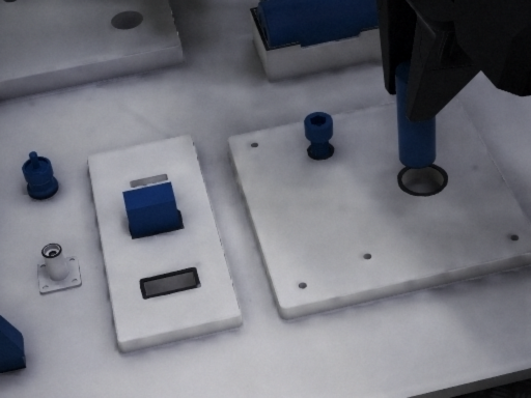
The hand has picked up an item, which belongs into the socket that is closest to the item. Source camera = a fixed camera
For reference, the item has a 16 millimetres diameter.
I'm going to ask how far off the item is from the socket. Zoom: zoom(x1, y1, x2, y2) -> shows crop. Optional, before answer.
zoom(370, 110, 480, 220)
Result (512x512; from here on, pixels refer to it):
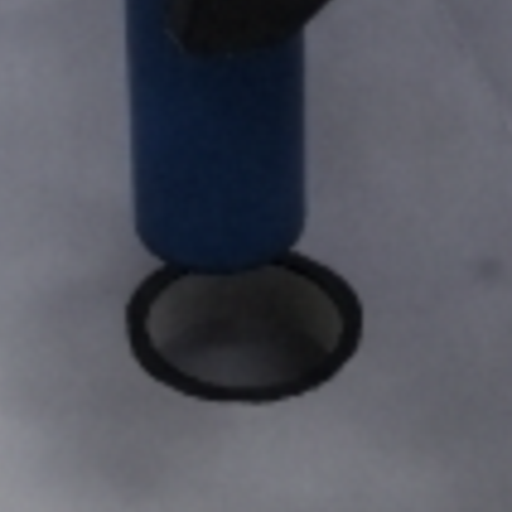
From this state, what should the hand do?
Swing the item's top 3° away from the viewer, pivoting on its leading end. Move the item 2 mm to the right and 3 mm toward the viewer. Then guide it straight in.
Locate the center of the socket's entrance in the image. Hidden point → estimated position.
(244, 321)
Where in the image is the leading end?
(220, 218)
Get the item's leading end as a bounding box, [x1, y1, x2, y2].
[133, 158, 306, 279]
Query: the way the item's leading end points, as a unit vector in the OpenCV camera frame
[0.12, 0.68, 0.72]
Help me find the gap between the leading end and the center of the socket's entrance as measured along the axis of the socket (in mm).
10 mm
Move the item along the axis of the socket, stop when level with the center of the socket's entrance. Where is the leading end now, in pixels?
(218, 299)
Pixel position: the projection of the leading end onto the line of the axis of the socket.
(245, 240)
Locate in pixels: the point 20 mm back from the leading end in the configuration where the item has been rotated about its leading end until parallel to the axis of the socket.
(222, 53)
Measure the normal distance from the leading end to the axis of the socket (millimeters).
4 mm
